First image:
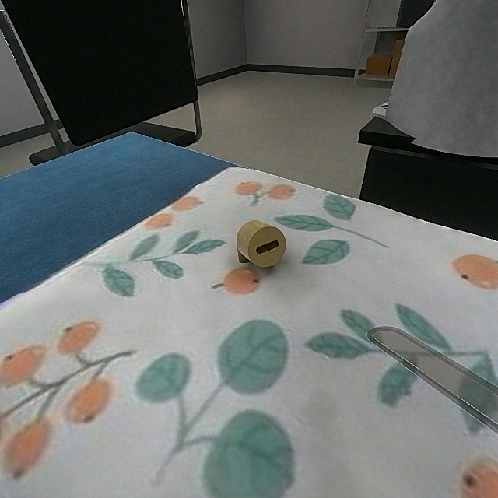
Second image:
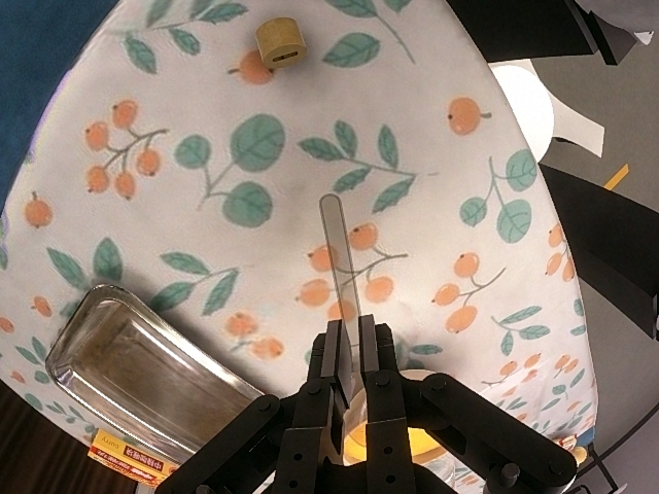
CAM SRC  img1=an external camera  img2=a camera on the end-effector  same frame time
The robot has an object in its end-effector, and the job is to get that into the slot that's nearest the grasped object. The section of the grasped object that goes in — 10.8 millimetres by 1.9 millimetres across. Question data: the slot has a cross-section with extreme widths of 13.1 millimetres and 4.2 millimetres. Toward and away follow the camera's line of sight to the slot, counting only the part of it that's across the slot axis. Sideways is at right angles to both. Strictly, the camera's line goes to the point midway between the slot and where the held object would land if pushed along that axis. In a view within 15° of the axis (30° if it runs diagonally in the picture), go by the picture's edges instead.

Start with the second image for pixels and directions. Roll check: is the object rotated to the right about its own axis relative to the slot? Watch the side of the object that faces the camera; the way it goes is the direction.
Yes
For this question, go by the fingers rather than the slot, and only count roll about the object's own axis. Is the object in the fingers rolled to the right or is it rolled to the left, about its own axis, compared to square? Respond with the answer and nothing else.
Right
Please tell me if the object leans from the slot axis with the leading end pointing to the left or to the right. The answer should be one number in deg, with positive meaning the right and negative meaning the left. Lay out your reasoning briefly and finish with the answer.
Leading end at [328, 193]
50 mm back along its center line: [347, 298]
If it were straight, that would be at [357, 293]
The difference has a component of 10.8 px to the left
At about 2.1 px/mm, that's 10.8 / 2.1 = 5.1 mm
Its rear end leans asin(5.1 / 50) = 6° that way, so its leading end points to the right
Final answer: +6
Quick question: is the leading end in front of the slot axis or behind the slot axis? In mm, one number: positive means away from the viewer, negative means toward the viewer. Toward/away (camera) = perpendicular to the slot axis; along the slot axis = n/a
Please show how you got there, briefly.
The second image: leading end at [328, 193], slot at [285, 56]
The first image: leading end at [375, 328], slot at [267, 247]
Let g be the gap along the axis, d the offset away from the second image's camera, and s the offset to the right in the second image
s ≈ 0.4 mm
In the second image it looks 65.9 mm out along the axis: 0.87 g + 0.5 d = 65.9
In the first image it looks 4.1 mm across the axis (down is positive): 0.66 d - 0.75 s = 4.1
Solving: g = 71.9 mm, d = 6.7 mm
Final answer: +6.7
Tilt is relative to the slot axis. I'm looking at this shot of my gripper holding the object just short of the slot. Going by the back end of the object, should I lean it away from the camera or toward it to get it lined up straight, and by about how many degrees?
Away from the camera, 7°
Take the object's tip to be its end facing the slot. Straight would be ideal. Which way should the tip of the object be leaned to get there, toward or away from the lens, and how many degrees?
Toward the lens, 7°
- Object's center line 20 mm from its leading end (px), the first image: [431, 366]
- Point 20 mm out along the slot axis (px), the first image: [286, 258]
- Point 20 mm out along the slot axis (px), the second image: [295, 90]
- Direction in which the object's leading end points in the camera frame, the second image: [-0.18, -0.98, 0.04]
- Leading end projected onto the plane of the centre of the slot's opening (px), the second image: [287, 62]
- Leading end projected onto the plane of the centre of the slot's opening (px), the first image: [270, 258]
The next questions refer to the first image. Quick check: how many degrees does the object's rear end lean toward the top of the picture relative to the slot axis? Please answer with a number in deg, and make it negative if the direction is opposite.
0
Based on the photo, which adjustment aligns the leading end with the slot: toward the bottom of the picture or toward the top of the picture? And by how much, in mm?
3.9 mm up
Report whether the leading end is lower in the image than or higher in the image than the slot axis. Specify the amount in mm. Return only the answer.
3.9 mm lower
